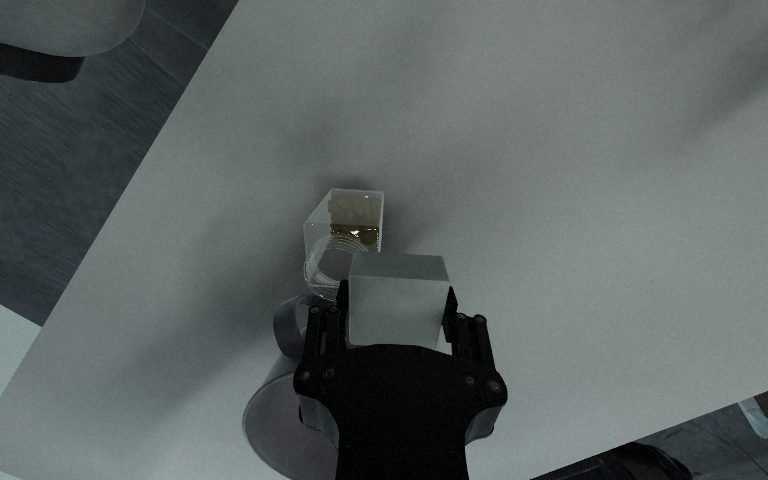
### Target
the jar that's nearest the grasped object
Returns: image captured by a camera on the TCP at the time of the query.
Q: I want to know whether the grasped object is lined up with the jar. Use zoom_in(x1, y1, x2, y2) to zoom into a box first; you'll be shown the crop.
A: zoom_in(250, 130, 600, 480)
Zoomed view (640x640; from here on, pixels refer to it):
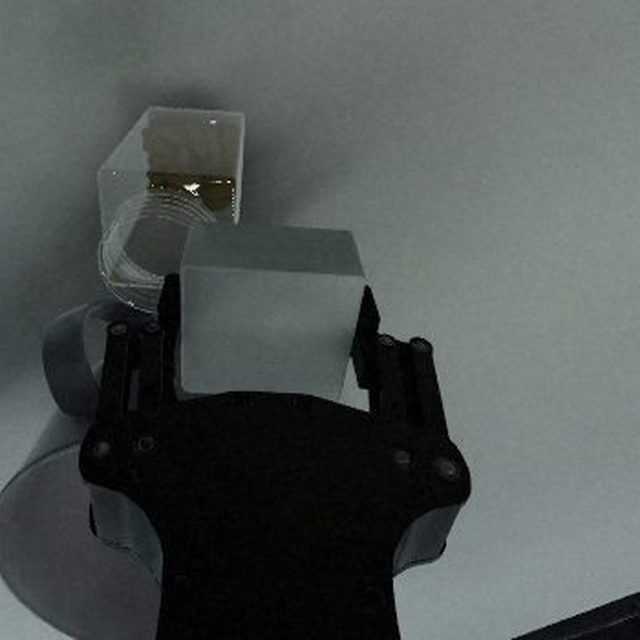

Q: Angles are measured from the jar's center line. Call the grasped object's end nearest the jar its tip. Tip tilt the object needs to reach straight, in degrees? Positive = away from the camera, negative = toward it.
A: +3.6°

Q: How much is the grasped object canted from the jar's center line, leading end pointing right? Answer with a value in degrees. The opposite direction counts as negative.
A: -0.5

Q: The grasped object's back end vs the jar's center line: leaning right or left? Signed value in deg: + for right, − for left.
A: 0.5

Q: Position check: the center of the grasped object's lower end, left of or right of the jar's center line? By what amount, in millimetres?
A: Right, 42.1 mm

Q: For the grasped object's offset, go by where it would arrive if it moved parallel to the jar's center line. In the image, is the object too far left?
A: No

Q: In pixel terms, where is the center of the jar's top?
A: (157, 266)

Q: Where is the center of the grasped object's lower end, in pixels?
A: (266, 289)

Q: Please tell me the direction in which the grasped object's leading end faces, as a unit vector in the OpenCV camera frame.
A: [0.03, -0.49, 0.87]

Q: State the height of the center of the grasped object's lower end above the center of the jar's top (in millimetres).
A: 4.4 mm

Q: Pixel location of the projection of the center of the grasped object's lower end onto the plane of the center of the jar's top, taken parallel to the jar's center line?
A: (266, 282)

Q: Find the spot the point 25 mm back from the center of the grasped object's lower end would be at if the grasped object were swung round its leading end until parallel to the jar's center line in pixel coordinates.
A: (267, 334)

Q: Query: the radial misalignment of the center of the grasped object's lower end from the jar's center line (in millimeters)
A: 42.1 mm
